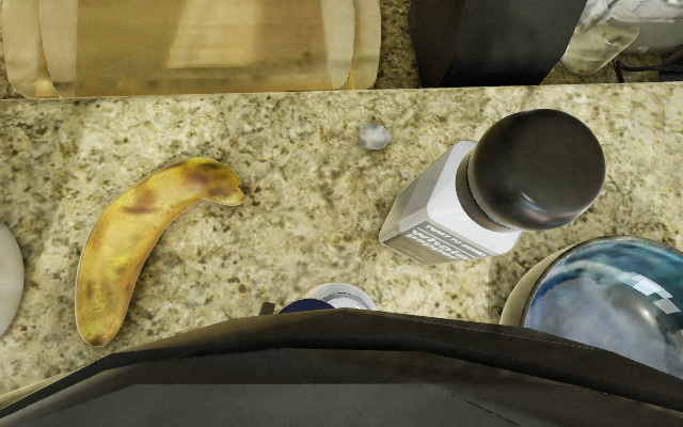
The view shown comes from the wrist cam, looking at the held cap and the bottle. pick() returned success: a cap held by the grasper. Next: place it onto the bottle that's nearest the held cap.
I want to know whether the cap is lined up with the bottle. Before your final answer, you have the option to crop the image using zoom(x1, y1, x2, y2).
zoom(190, 180, 430, 420)
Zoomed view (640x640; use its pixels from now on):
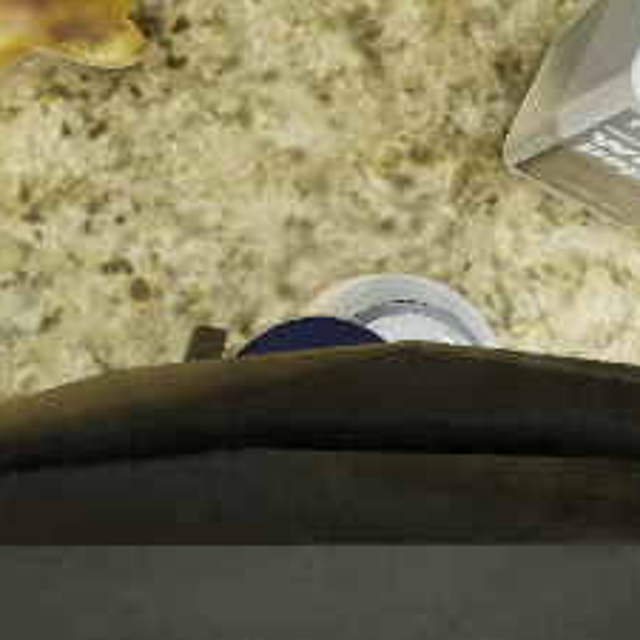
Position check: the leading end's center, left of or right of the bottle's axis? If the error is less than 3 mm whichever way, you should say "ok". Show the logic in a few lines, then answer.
Leading end at (315, 425), bottle at (409, 401)
Gap along the axis ≈ 16.4 mm
Pushed straight on, it lands at (313, 412)
Its miss has a component of 95.4 px left
Scale that way ≈ 5.07 px/mm
Offset = 95.4 / 5.07 = 18.8 mm
Final answer: left
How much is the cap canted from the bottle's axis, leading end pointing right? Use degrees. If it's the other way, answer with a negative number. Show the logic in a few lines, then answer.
Leading end at (315, 425)
10 mm back along its center line: (318, 436)
If it were straight, that would be at (316, 434)
The difference has a component of 2.0 px right
At about 5.97 px/mm, that's 2.0 / 5.97 = 0.3 mm
Its rear end leans asin(0.3 / 10) = 2° that way, so its leading end points left
Final answer: -2
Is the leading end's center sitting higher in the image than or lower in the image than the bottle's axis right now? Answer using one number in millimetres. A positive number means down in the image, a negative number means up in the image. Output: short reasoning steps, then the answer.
Leading end at (315, 425), bottle at (409, 401)
Gap along the axis ≈ 16.4 mm
Pushed straight on, it lands at (313, 412)
Its miss has a component of 9.9 px down in the image
Scale that way ≈ 5.34 px/mm
Offset = 9.9 / 5.34 = 1.9 mm
Final answer: +1.9
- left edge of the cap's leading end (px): (205, 427)
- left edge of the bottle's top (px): (324, 402)
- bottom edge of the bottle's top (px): (409, 491)
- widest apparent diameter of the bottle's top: 176 px
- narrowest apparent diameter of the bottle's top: 165 px
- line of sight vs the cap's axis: 11 degrees
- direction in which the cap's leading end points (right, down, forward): [-0.15, 0.16, 0.98]
